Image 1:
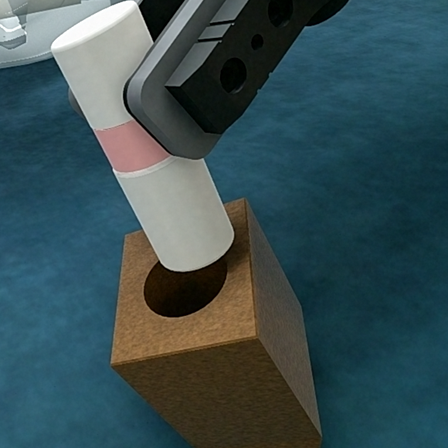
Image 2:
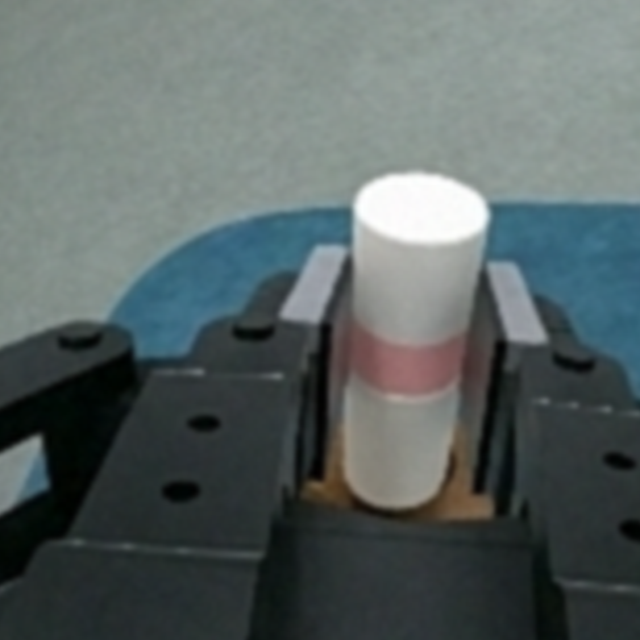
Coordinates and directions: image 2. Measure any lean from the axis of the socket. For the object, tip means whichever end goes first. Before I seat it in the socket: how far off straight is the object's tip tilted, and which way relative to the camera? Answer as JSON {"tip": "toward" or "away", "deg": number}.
{"tip": "away", "deg": 10}
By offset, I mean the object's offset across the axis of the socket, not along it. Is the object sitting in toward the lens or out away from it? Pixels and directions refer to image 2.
in
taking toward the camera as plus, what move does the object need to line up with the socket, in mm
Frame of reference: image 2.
-7.6 mm
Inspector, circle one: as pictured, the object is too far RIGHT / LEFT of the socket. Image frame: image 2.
Left
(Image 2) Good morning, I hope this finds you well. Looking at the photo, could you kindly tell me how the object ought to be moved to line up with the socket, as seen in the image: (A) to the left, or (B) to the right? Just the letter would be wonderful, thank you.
B
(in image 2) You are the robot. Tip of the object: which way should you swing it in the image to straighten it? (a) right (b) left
a
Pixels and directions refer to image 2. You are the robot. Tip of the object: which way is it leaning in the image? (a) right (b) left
b
